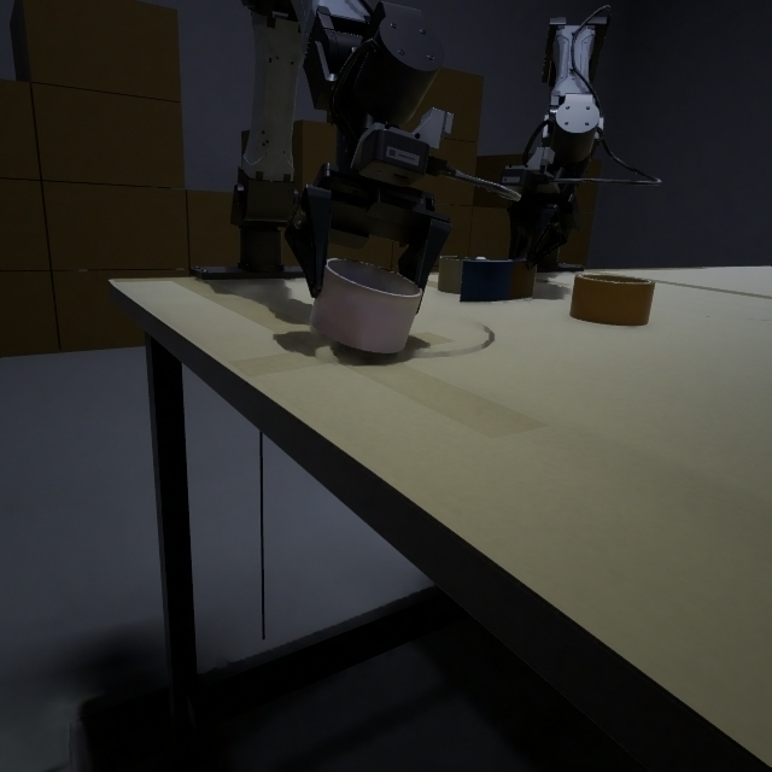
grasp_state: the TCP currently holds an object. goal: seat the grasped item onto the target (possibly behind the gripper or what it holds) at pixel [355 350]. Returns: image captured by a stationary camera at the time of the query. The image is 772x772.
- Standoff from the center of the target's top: 16.2 mm
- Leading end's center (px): (357, 331)
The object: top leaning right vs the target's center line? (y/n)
Yes
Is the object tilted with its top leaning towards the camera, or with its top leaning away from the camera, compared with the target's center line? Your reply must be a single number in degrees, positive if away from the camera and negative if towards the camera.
-7
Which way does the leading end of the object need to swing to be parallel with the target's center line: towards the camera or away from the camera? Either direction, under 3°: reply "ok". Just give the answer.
Towards
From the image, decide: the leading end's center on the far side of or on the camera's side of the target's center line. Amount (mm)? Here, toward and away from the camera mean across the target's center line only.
Can't tell exactly from this view: somewhere between 7.0 mm to the camera's side and 11.0 mm to the far side. I'd look again from closer, or from another side.
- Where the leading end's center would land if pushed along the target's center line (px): (357, 350)
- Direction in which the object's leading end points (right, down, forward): [-0.29, 0.87, 0.39]
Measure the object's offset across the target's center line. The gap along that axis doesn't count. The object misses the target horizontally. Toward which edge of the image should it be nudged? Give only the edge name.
left
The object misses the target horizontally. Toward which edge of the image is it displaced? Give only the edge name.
right
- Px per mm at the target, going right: 1.2
